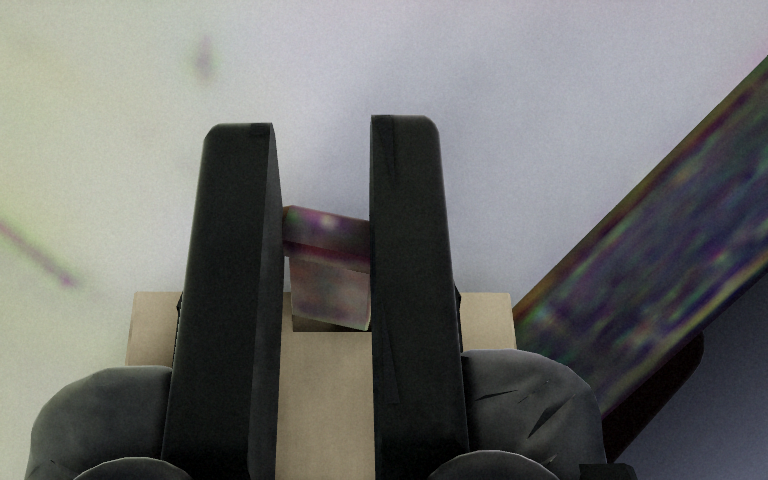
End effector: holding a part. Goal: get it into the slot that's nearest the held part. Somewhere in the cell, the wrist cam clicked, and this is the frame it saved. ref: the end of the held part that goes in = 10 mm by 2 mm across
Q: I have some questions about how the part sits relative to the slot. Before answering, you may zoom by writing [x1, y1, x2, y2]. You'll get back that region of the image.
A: [280, 190, 440, 350]
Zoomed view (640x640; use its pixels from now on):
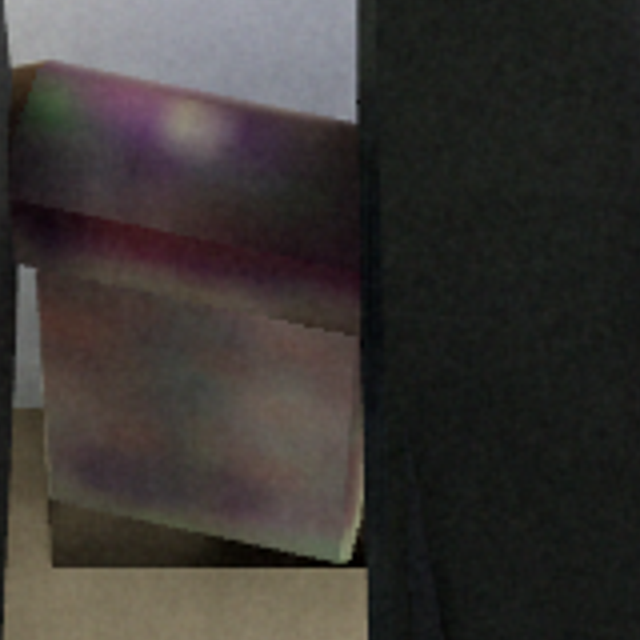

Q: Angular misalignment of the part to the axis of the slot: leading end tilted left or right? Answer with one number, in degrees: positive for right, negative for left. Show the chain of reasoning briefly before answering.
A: Leading end at [203, 511]
20 mm back along its center line: [205, 143]
If it were straight, that would be at [214, 167]
The difference has a component of 10.4 px left
At about 36.06 px/mm, that's 10.4 / 36.06 = 0.3 mm
Its tail end leans asin(0.3 / 20) = 1° that way, so its leading end points right
Answer: +1

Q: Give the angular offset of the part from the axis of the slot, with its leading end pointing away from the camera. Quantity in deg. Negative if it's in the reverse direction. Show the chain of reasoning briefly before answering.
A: If it were straight, the part would be seen about 28° from end-on
It's seen about 31° from end-on
Its tail end leans 31 - 28 = 3° farther from the camera, so its leading end points closer to the camera
Answer: -3

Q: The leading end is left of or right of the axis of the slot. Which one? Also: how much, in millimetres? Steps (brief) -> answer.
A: Leading end at [203, 511], slot at [224, 520]
Gap along the axis ≈ 1.0 mm
Pushed straight in, it lands at [202, 525]
Its miss has a component of 21.0 px left
Scale that way ≈ 30.78 px/mm
Offset = 21.0 / 30.78 = 0.7 mm
Answer: left, 0.7 mm

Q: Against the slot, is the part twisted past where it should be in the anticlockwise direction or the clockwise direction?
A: clockwise

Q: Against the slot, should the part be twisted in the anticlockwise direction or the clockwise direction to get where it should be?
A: anticlockwise

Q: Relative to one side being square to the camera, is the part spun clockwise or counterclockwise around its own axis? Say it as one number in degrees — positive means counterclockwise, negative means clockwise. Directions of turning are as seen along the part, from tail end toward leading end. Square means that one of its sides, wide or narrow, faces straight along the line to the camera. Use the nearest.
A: -14

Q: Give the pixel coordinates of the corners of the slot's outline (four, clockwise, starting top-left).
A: [47, 472], [398, 473], [401, 568], [45, 568]

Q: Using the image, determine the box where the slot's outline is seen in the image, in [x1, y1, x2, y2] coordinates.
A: [45, 472, 401, 568]

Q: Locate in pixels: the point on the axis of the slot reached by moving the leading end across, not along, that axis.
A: [224, 506]
